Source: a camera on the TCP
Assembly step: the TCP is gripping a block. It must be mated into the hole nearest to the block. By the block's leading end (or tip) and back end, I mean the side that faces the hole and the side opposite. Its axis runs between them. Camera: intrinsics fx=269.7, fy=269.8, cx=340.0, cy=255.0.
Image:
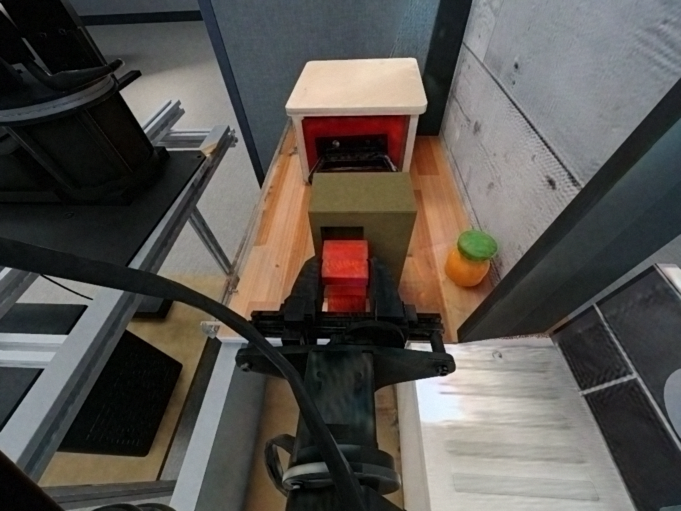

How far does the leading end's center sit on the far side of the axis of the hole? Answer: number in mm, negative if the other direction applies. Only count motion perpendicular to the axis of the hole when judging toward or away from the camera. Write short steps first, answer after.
Leading end at [346, 266], hole at [343, 255]
Gap along the axis ≈ 8.2 mm
Pushed straight in, it lands at [346, 257]
Its miss has a component of 2.3 px away from the camera
Scale that way ≈ 0.82 px/mm
Offset = 2.3 / 0.82 = 2.8 mm
Answer: +2.8
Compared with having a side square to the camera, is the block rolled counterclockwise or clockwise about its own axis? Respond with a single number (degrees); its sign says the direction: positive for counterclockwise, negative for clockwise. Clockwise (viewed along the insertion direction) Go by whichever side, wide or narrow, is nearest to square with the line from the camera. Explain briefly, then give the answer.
Across its leading end, its midline runs from [327, 266] to [366, 266]
Square to the camera, that would run from [327, 265] to [366, 267]
So it's rolled about 2° counterclockwise
Answer: +2
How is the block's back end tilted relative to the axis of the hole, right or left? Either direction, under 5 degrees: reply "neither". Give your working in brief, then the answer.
Leading end at [346, 266]
30 mm back along its center line: [345, 302]
If it were straight, that would be at [346, 302]
The difference has a component of 0.5 px left
At about 1.48 px/mm, that's 0.5 / 1.48 = 0.3 mm
Its back end leans asin(0.3 / 30) = 1° that way, so its leading end points right
Answer: neither
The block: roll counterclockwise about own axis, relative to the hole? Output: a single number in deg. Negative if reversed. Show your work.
Across its leading end, its midline runs from [327, 266] to [366, 266]
Matched to the hole, that would run from [327, 266] to [366, 266]
So it's rolled about 0°
Answer: 0
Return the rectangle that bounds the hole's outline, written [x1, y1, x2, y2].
[320, 226, 364, 278]
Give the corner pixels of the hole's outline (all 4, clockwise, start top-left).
[320, 226], [364, 226], [361, 278], [326, 277]
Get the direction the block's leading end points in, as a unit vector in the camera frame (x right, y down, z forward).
[0.04, -0.79, 0.62]
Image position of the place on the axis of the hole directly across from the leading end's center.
[343, 264]
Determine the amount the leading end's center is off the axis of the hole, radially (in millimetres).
4.0 mm
